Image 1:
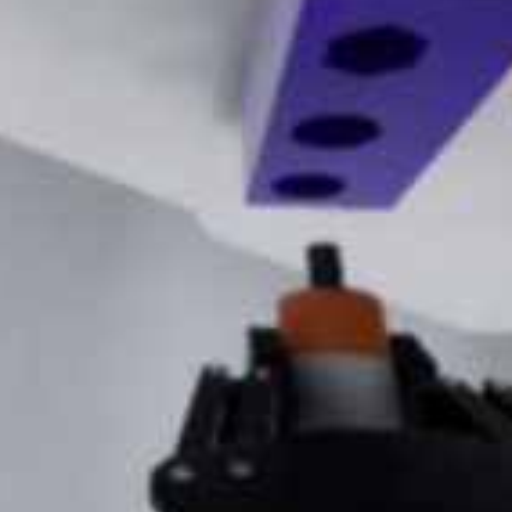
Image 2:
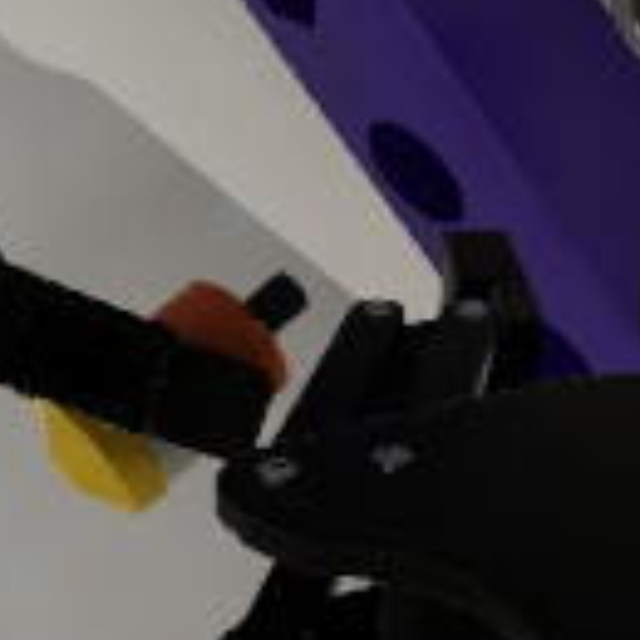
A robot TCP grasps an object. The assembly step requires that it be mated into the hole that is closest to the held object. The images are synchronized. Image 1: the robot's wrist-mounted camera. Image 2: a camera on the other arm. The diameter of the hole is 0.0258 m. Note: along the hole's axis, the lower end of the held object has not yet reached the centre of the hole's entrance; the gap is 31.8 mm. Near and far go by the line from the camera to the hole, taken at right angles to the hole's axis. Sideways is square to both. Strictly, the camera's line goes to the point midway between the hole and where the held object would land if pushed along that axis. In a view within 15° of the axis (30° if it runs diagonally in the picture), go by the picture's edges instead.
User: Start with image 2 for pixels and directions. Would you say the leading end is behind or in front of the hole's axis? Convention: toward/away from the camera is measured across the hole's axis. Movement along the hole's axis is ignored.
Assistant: behind

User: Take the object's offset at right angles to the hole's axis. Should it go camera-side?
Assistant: Yes.

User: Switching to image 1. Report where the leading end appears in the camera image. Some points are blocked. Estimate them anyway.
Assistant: (322, 246)

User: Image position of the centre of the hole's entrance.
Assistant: (335, 132)

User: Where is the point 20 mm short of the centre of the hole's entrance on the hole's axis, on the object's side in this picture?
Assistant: (343, 200)

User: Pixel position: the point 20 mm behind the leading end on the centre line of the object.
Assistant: (331, 326)

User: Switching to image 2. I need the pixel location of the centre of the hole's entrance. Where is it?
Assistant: (415, 173)

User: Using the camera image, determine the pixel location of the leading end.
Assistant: (294, 288)

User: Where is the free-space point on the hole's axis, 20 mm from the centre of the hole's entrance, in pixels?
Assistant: (343, 236)

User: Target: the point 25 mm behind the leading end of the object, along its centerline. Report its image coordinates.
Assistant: (196, 369)

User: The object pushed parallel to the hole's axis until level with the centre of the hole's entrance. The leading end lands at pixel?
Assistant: (408, 188)

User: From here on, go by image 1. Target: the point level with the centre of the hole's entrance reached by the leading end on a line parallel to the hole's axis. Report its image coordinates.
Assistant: (311, 136)

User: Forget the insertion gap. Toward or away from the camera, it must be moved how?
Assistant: Toward the camera

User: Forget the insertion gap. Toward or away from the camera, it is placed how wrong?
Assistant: Too far away from the camera
